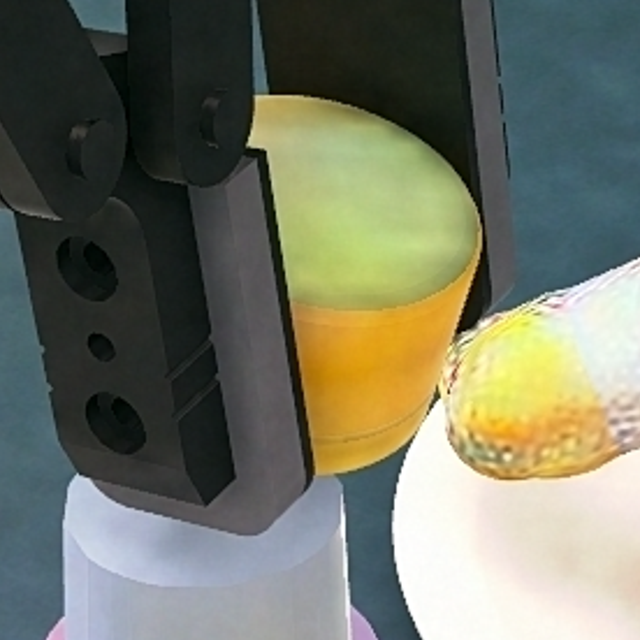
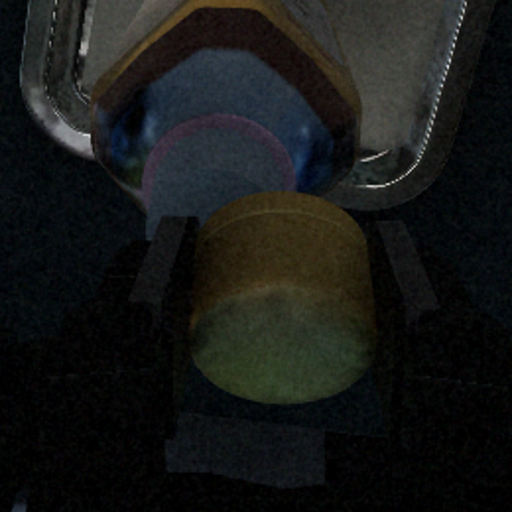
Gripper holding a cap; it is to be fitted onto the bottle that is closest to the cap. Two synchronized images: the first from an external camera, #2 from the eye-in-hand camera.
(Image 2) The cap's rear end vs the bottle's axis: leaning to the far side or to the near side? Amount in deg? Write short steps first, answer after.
If it were straight, the cap would be seen about 30° from end-on
It's seen about 47° from end-on
Its rear end leans 47 - 30 = 17° to the far side, so its leading end points to the near side
Answer: 17° to the far side

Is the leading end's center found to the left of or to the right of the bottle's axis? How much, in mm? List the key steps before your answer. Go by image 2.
Leading end at (280, 254), bottle at (214, 232)
Gap along the axis ≈ 8.9 mm
Pushed straight on, it lands at (280, 231)
Its miss has a component of 65.7 px right
Scale that way ≈ 5.09 px/mm
Offset = 65.7 / 5.09 = 12.9 mm
Answer: 12.9 mm right

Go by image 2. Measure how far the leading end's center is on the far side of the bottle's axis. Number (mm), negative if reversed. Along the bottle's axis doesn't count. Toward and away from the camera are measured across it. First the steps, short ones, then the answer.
Image 2: leading end at (280, 254), bottle at (214, 232)
Image 1: leading end at (268, 359), bottle at (203, 503)
Let g be the gap along the axis, d the offset away from image 2's camera, and s the offset to the right in image 2
s ≈ 12.9 mm
In image 2 it looks 2.4 mm out along the axis: 0.48 g + 0.88 d - 0.07 s = 2.4
In image 1 it looks 13.6 mm out along the axis: 0.82 g - 0.35 d + 0.46 s = 13.6
Solving: g = 8.9 mm, d = -1.1 mm
Answer: -1.1
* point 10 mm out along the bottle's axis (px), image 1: (198, 416)
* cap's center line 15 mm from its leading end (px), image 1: (302, 243)
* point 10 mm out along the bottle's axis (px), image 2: (210, 258)
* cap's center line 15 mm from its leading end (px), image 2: (281, 320)
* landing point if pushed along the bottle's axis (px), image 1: (271, 435)

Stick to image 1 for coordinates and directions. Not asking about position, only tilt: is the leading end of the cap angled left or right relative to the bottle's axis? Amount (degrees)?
14° left

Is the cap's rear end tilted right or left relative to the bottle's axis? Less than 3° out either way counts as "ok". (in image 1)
right
